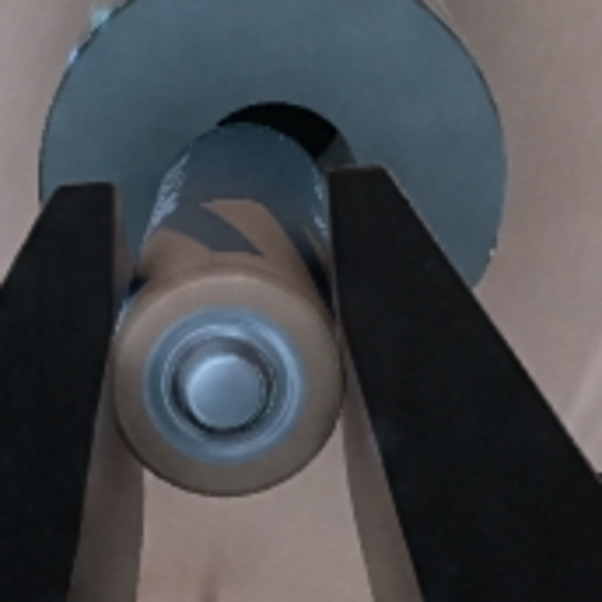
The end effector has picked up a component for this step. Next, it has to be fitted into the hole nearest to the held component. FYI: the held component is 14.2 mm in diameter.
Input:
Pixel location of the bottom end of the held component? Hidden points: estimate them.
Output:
(242, 204)
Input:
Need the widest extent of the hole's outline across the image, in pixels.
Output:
171 px
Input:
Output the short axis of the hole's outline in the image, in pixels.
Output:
163 px
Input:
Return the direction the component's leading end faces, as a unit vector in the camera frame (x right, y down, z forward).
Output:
[-0.01, -0.14, 0.99]
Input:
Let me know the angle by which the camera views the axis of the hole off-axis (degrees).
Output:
17°
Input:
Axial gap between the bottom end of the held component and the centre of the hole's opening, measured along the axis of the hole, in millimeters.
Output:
6.1 mm
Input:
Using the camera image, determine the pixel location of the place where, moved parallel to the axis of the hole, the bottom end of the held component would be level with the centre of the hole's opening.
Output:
(243, 183)
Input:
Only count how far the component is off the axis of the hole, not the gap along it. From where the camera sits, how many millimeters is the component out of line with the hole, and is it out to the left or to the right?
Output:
2.7 mm, to the left
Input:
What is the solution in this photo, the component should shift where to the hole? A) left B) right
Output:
B
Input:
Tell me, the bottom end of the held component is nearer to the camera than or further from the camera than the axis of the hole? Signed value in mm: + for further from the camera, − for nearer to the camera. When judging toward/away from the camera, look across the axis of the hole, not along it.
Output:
-0.2
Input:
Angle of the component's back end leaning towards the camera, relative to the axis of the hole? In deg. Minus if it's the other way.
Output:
5
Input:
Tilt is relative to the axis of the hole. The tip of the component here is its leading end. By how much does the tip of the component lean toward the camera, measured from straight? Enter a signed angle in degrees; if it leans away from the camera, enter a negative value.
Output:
-5°
